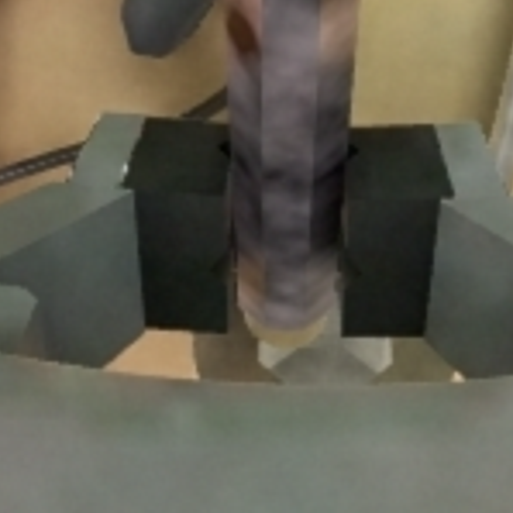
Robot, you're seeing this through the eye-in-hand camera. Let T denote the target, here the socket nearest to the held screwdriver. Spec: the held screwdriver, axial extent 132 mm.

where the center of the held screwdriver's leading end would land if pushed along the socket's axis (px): (285, 323)
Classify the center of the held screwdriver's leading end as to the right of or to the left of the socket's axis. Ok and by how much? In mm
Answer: left, 5.0 mm
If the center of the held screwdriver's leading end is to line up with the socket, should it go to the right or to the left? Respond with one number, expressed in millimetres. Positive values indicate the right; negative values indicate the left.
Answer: 5.0
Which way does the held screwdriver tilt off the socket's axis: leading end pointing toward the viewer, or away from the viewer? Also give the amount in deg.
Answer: away, 1°
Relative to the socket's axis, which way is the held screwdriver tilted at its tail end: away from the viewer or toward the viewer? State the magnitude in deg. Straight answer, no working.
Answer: toward, 1°
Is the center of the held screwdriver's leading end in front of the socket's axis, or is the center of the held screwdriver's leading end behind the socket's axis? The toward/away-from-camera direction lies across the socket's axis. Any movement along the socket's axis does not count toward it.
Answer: behind
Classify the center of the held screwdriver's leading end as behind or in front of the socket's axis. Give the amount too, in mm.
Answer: behind, 2.6 mm
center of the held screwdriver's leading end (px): (285, 318)
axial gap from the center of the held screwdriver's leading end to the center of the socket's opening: 1.4 mm
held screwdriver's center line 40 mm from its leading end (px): (290, 111)
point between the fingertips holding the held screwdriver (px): (289, 170)
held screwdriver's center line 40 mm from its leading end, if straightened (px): (286, 103)
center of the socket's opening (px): (325, 341)
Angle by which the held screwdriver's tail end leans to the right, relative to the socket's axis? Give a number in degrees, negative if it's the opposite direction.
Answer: 1
